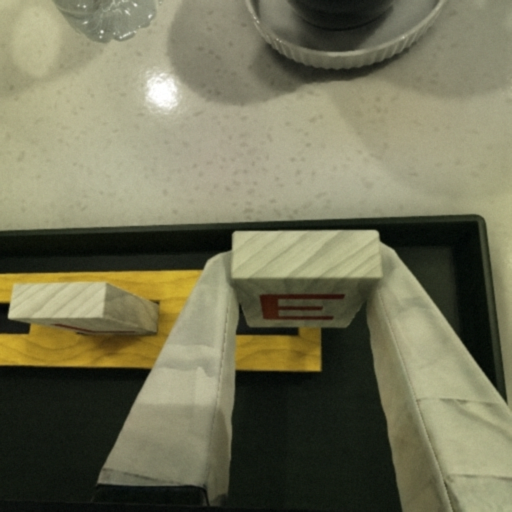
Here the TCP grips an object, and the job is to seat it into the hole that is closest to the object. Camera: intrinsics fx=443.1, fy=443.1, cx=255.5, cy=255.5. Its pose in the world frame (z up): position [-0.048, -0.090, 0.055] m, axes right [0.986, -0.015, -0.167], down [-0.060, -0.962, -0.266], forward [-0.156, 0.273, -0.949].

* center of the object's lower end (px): (297, 310)
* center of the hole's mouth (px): (253, 317)
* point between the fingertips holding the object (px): (302, 269)

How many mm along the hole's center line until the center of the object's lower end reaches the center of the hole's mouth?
Hard to tell when looking along the axis: roughly 10 to 28 mm. A look from the side would help.
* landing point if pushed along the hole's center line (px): (301, 318)
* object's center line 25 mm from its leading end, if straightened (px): (290, 297)

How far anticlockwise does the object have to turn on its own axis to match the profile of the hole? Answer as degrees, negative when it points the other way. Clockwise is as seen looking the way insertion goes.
-1.0

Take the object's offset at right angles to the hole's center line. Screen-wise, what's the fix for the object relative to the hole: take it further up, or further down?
Take it further up on the screen.

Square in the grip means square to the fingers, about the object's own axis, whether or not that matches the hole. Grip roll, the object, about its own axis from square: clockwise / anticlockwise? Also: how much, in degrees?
0.0 deg

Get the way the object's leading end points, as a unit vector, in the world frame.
[-0.11, -0.08, -0.99]

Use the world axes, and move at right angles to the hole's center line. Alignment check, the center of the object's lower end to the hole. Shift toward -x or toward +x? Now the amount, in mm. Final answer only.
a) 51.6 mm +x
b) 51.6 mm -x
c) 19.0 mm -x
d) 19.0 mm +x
c

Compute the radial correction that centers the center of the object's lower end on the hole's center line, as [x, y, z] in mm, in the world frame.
[-19.0, 1.0, 0.0]

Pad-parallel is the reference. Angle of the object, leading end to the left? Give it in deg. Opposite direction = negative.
0.5

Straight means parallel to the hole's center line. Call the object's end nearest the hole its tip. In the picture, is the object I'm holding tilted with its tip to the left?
Yes

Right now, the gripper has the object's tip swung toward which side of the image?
Left

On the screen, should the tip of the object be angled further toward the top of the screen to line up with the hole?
Yes

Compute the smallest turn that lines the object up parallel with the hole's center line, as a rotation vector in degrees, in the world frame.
[5, -7, 0]

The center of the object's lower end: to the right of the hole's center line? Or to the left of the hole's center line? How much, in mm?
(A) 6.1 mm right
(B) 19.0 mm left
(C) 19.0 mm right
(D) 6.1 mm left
C

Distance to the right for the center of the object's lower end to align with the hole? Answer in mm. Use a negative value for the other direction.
-19.0
